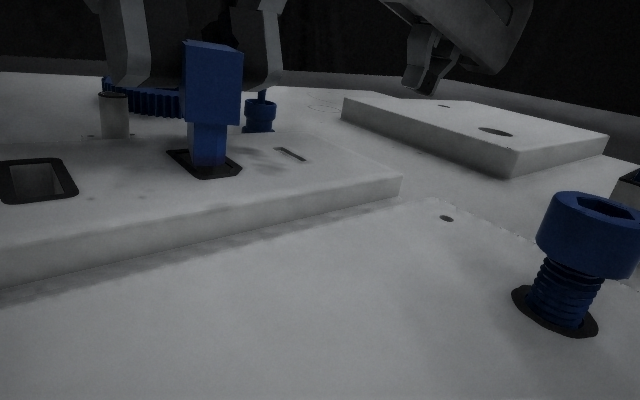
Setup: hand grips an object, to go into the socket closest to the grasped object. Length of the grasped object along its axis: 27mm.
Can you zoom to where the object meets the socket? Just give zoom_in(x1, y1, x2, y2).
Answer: zoom_in(120, 30, 320, 230)
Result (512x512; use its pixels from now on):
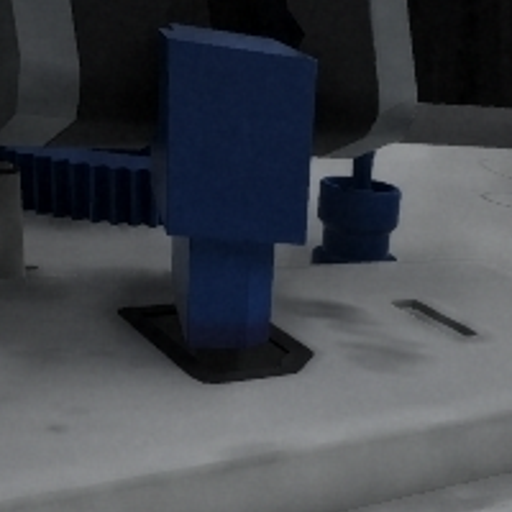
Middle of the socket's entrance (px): [220, 337]
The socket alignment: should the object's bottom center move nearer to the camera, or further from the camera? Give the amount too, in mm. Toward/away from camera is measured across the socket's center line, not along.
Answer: 0.5 mm further
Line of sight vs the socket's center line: 71°
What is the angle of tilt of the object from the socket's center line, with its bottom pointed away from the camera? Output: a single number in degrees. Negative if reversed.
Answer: 0
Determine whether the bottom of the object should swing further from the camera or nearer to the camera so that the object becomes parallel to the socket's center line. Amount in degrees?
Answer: 0°
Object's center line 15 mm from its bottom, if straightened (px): [223, 170]
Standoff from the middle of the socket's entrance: 2.2 mm
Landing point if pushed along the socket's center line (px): [218, 338]
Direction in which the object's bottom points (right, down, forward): [-0.16, 0.90, 0.40]
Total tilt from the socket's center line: 0°
